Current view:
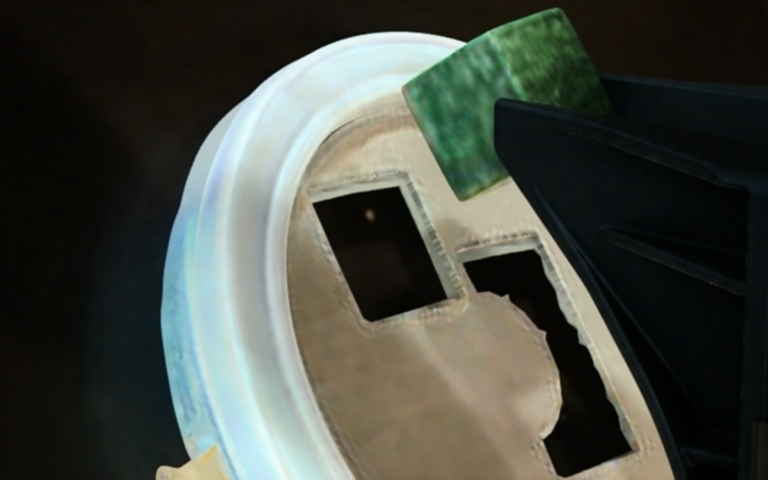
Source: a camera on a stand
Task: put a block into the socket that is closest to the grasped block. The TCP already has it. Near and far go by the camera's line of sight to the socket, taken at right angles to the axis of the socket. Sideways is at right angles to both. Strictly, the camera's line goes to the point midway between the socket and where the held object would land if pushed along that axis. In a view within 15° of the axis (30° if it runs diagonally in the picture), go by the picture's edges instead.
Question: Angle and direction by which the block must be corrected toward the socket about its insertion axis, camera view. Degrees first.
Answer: 6° clockwise
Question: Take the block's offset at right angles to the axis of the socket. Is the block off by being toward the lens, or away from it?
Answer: Toward the lens, 4.5 mm.
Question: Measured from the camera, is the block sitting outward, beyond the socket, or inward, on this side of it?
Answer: Inward
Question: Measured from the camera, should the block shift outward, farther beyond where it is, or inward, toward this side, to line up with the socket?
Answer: Outward
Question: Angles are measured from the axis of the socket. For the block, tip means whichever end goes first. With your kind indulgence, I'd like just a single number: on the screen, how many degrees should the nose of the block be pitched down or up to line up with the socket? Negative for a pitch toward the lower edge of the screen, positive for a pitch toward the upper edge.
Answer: -3°
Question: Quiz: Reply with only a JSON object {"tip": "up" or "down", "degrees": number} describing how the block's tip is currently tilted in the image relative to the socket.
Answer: {"tip": "up", "degrees": 3}
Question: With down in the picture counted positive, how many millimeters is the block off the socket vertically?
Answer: -11.3 mm
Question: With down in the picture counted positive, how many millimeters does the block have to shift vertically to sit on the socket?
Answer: 11.3 mm
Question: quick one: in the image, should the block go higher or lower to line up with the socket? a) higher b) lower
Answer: b
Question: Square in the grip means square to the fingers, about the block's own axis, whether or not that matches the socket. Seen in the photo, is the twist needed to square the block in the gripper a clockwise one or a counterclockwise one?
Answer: It's a clockwise twist.
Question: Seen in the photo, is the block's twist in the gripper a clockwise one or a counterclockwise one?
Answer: It's a counterclockwise twist.
